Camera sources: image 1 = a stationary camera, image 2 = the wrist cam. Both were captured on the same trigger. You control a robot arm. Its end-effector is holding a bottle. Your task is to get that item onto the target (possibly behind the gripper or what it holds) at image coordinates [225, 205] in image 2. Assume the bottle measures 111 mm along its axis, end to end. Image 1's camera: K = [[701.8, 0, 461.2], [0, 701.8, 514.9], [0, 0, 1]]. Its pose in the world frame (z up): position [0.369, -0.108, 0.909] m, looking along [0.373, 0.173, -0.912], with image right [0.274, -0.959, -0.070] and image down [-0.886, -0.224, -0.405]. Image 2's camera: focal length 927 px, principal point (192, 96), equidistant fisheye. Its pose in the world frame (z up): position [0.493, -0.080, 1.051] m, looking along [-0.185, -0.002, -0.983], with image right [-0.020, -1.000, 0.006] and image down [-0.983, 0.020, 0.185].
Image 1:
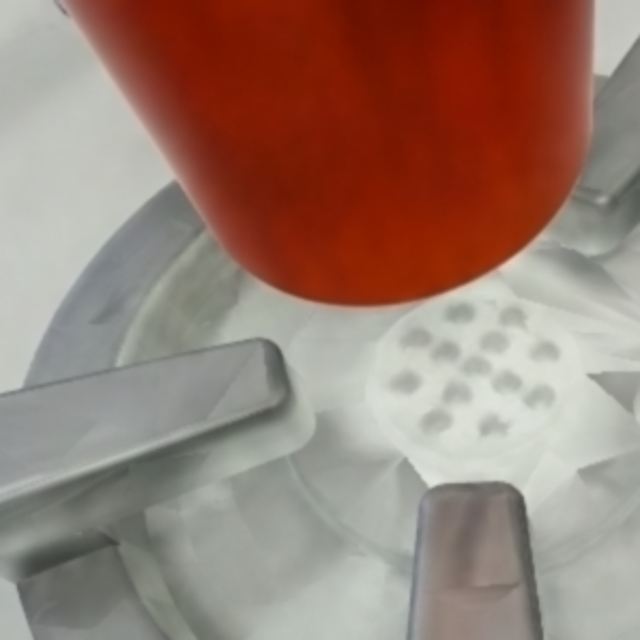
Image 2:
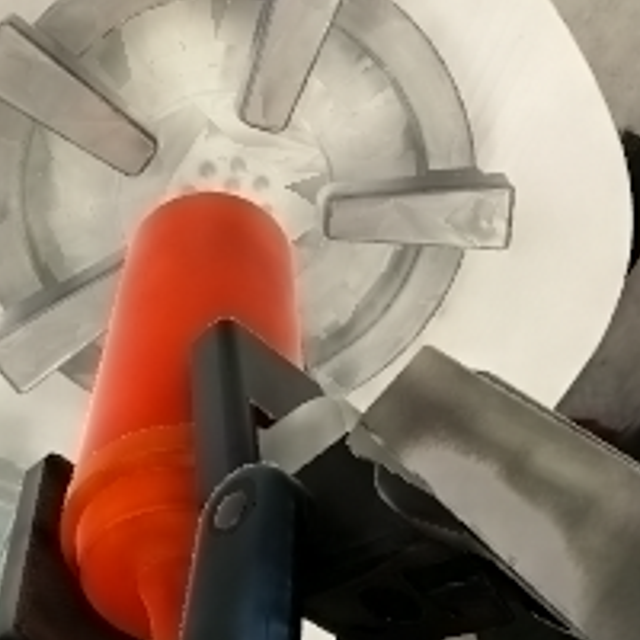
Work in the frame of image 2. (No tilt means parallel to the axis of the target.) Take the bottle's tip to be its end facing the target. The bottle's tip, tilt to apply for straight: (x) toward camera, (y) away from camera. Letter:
y

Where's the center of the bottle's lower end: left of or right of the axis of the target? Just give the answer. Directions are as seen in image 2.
left

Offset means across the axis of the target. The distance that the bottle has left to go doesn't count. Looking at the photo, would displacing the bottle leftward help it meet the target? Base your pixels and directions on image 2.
No

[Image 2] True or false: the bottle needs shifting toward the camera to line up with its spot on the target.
True

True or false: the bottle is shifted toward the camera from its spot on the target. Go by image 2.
False
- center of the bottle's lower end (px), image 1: (391, 147)
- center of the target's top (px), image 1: (472, 369)
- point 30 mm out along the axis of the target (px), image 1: (455, 188)
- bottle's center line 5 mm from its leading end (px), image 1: (378, 98)
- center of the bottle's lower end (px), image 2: (209, 265)
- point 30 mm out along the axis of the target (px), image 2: (231, 246)
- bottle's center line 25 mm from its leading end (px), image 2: (207, 325)
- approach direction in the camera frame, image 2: [-0.01, -0.18, 0.98]
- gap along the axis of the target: 35.7 mm
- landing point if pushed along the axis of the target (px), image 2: (206, 214)
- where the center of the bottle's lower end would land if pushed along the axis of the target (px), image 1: (433, 376)

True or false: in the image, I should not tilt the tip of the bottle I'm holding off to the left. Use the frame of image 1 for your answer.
False

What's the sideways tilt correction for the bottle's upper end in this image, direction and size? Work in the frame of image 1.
Right, 4°
